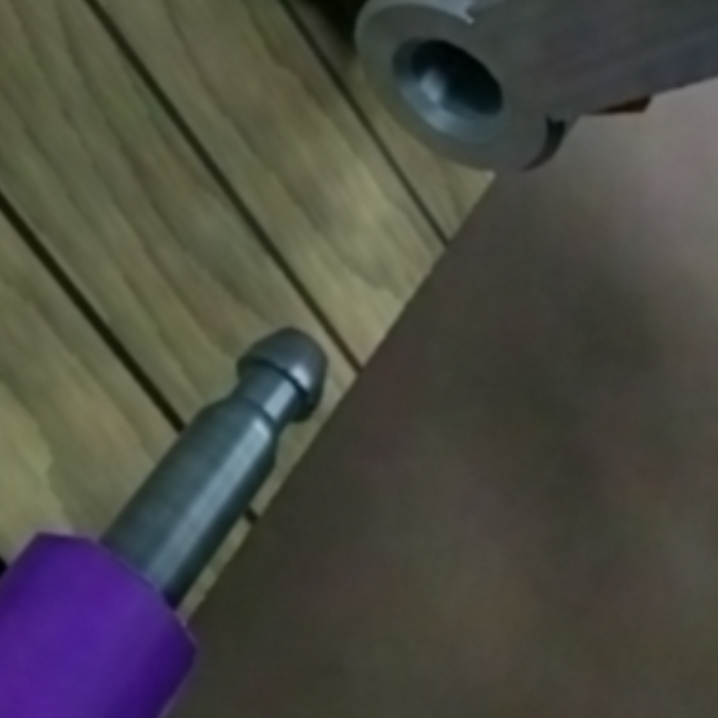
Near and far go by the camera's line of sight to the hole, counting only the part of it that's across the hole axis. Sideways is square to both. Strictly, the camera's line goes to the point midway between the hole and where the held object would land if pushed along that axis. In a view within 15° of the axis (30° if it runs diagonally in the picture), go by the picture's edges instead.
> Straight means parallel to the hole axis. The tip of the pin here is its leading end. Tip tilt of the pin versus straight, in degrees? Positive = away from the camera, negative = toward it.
+7°
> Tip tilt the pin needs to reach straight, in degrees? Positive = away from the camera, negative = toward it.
-7°
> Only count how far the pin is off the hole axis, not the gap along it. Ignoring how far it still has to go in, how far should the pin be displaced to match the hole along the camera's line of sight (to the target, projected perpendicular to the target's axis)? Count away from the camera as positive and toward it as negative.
-18.7 mm
